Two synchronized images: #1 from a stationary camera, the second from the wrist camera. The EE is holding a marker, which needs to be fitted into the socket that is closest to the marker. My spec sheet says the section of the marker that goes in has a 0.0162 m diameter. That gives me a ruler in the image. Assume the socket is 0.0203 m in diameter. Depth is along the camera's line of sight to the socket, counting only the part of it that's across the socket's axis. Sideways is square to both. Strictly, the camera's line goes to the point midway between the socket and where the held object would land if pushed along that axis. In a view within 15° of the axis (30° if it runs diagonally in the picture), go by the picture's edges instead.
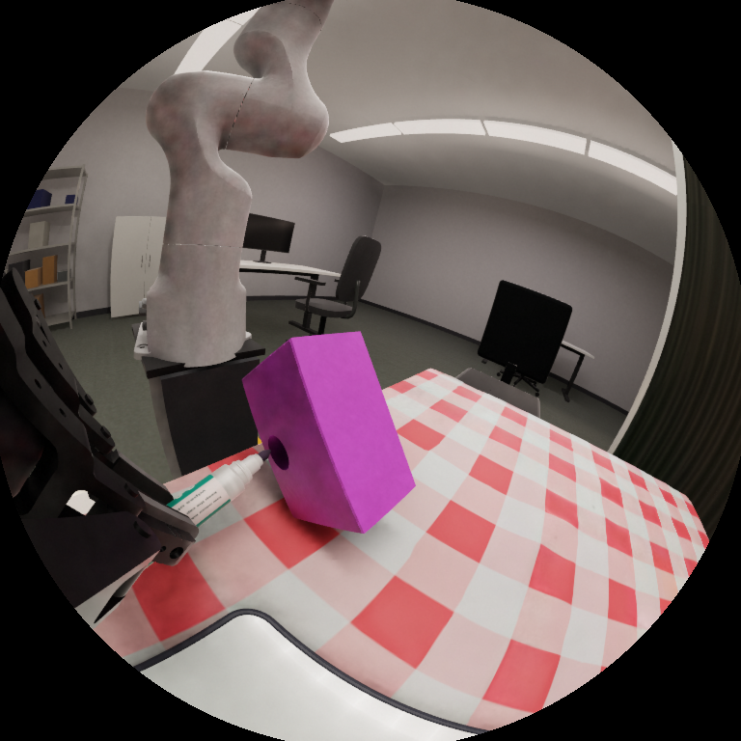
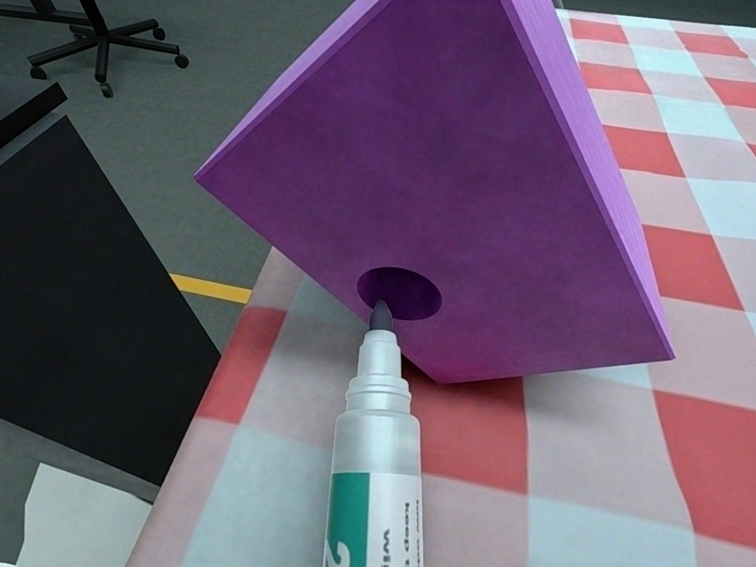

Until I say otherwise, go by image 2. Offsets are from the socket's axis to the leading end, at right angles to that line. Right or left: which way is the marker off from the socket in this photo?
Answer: It's off to the left.

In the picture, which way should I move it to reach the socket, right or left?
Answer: right

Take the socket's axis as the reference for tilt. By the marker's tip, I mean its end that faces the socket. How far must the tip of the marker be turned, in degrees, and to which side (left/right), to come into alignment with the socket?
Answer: 12 degrees, right

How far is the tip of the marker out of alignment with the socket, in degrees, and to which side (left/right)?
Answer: 12 degrees, left

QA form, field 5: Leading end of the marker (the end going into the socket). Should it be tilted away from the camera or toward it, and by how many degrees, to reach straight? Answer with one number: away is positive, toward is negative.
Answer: 5°

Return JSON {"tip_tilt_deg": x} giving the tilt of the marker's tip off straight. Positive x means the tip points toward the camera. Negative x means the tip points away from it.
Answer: {"tip_tilt_deg": 5}

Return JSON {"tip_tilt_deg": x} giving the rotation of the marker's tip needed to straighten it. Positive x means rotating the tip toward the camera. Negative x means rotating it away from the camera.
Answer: {"tip_tilt_deg": -5}
